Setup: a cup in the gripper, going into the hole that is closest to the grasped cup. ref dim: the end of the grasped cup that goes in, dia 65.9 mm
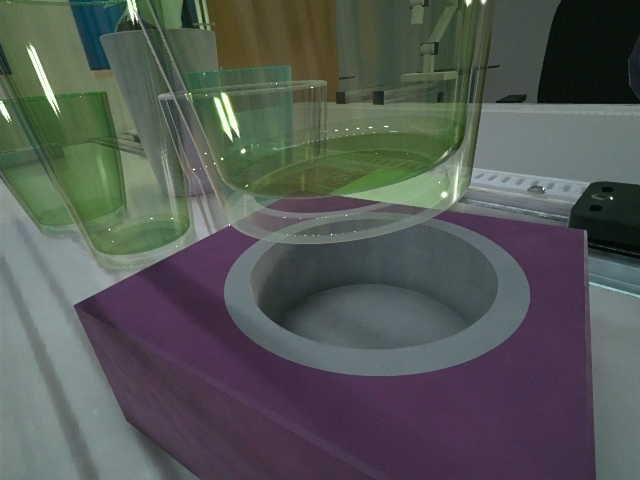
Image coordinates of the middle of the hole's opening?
[368, 265]

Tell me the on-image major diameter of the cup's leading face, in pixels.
246

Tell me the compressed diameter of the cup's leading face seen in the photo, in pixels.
86

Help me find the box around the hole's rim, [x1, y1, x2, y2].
[249, 219, 497, 349]

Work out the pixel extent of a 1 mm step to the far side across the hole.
1.8

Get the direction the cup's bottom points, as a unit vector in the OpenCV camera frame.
[0.16, 0.88, 0.45]

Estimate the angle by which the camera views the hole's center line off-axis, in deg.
60

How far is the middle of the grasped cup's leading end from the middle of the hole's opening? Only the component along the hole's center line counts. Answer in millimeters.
23.1 mm

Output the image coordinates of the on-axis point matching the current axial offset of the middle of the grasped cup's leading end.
[366, 187]

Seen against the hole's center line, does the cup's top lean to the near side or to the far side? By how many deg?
2° to the near side

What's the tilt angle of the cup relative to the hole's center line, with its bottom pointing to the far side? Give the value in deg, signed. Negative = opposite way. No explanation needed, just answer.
+2

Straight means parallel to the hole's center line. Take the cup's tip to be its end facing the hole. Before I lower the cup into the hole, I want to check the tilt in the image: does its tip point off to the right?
Yes

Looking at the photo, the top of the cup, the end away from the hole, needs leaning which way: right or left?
right

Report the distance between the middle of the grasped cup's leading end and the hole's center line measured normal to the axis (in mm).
6.1
